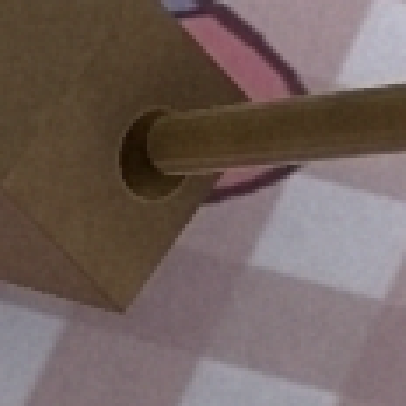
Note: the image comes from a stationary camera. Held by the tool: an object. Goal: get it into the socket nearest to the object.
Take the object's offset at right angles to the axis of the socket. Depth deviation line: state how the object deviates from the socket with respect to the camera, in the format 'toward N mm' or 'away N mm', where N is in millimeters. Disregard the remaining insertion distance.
toward 2 mm
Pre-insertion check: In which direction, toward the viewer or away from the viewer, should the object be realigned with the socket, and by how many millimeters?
Away from the viewer, 2 mm
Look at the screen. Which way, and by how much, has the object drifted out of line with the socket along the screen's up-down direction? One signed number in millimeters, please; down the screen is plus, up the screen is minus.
-1 mm
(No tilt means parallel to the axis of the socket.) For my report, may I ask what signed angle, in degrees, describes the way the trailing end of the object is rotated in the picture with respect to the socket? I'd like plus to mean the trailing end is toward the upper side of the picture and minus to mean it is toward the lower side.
+13°
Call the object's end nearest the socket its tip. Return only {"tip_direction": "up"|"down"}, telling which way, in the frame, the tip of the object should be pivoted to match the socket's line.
{"tip_direction": "up"}
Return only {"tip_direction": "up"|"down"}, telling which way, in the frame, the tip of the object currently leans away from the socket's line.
{"tip_direction": "down"}
